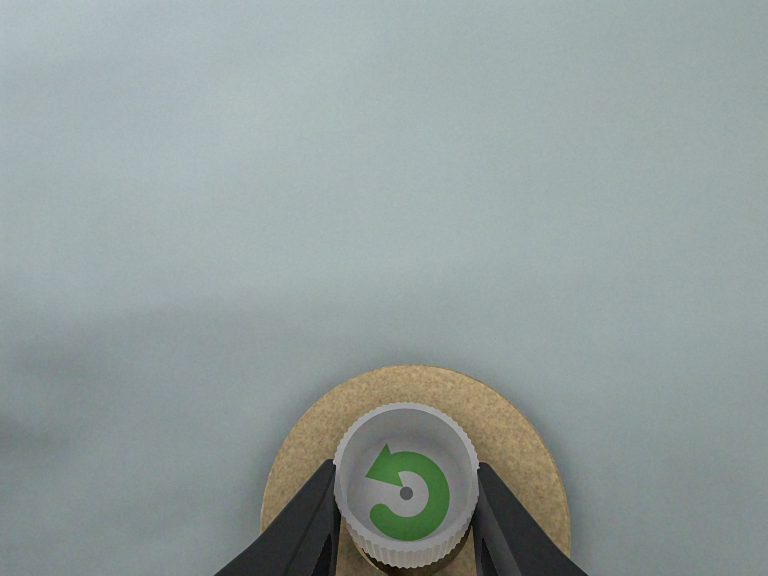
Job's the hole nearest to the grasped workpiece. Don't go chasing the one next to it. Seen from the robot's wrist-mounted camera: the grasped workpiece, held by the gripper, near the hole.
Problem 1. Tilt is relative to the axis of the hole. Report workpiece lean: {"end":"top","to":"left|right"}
{"end":"top","to":"right"}
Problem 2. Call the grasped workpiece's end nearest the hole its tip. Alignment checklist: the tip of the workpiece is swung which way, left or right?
left
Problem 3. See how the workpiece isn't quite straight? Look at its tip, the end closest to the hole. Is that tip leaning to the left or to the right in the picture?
Left
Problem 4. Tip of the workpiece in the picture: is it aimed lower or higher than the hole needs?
lower
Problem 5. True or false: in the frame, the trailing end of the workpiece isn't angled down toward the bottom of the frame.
True
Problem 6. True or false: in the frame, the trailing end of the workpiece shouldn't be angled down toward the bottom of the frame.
False
